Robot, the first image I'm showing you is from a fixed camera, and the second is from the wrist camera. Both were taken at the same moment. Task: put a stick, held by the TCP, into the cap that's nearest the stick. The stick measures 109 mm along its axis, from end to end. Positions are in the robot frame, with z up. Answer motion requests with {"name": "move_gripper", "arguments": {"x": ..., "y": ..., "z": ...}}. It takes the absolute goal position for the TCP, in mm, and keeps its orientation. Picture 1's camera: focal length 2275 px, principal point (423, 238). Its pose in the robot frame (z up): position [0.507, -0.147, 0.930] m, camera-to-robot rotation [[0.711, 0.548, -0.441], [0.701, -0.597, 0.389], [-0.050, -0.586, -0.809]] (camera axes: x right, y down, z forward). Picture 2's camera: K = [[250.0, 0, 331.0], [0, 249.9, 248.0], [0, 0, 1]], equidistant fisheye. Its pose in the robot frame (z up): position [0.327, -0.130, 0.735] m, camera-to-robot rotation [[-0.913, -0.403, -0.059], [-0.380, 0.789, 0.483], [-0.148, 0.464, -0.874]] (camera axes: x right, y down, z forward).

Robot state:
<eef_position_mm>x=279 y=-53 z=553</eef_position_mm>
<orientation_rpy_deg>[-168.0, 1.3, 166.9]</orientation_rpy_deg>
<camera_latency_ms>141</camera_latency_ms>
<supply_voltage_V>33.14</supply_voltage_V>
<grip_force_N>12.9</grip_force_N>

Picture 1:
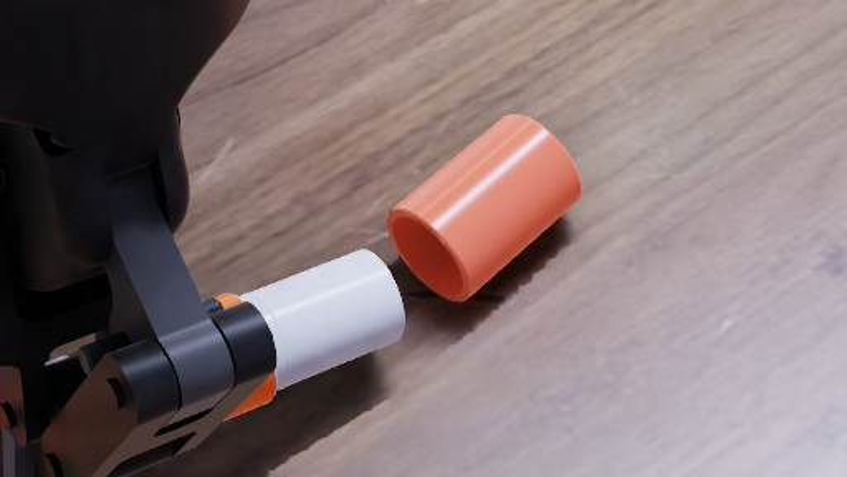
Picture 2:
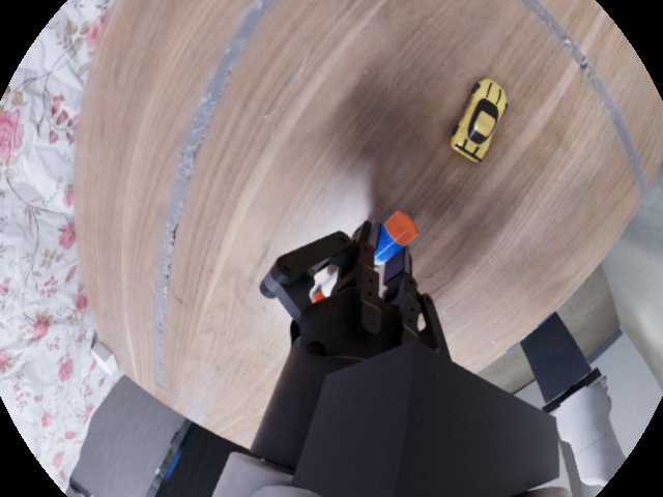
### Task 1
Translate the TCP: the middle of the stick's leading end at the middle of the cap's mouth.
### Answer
{"name": "move_gripper", "arguments": {"x": 278, "y": -38, "z": 550}}
